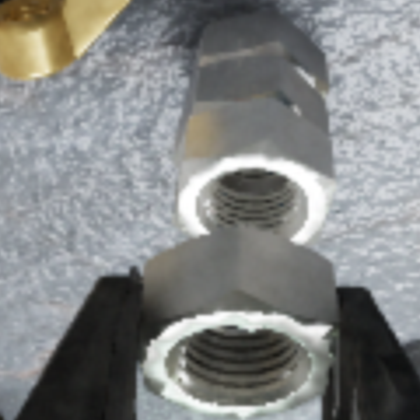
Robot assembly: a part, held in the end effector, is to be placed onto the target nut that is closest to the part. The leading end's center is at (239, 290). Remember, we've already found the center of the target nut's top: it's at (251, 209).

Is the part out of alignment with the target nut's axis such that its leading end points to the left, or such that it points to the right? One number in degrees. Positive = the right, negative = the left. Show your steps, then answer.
Leading end at (239, 290)
10 mm back along its center line: (238, 350)
If it were straight, that would be at (236, 350)
The difference has a component of 1.9 px to the right
At about 8.29 px/mm, that's 1.9 / 8.29 = 0.2 mm
Its tail end leans asin(0.2 / 10) = 1° that way, so its leading end points to the left
Answer: -1

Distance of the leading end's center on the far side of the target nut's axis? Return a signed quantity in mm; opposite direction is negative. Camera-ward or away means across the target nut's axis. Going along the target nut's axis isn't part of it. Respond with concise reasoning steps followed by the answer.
Leading end at (239, 290), target nut at (251, 209)
Gap along the axis ≈ 21.1 mm
Pushed straight on, it lands at (243, 185)
Its miss has a component of 24.0 px nearer to the camera
Scale that way ≈ 4.85 px/mm
Offset = 24.0 / 4.85 = 4.9 mm
Answer: -4.9
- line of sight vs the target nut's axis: 43°
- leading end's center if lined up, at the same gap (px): (248, 314)
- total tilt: 1°
